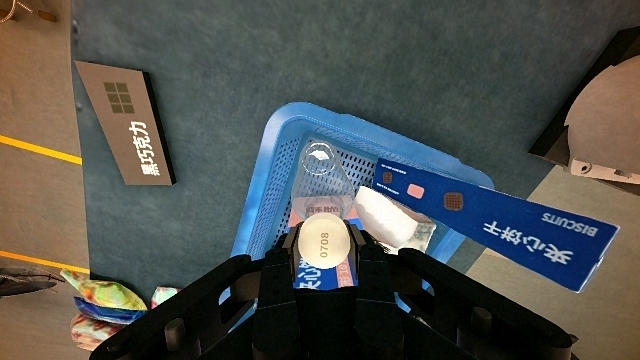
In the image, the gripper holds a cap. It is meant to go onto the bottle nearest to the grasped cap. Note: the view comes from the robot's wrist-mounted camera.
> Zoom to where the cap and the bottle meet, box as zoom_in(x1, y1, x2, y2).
zoom_in(280, 180, 380, 280)
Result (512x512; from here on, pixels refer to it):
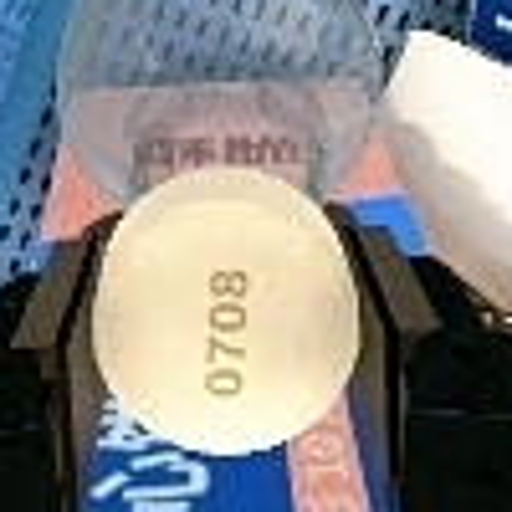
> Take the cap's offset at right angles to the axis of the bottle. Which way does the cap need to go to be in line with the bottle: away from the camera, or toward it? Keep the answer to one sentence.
It needs to go toward the camera.
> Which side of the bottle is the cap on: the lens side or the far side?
the far side
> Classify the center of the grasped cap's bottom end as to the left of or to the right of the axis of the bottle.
Left
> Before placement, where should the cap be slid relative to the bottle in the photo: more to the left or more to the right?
It should be slid more to the right.
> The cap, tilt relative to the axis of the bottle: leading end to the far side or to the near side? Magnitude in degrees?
12.6° to the far side
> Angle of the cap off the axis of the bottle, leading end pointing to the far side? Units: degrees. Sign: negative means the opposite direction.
12.6
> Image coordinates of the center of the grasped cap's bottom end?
x=224, y=280
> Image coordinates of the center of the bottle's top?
x=230, y=197
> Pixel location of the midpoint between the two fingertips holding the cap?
x=225, y=311
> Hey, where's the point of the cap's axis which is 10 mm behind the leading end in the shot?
x=225, y=311
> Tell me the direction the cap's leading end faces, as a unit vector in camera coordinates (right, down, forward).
[0.00, -0.16, 0.99]
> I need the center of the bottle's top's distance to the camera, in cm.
15.7 cm
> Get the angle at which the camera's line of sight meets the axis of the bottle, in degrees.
32.9
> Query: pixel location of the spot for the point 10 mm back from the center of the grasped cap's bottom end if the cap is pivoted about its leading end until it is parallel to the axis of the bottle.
x=227, y=325
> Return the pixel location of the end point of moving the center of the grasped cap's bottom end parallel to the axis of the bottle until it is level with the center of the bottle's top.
x=222, y=251
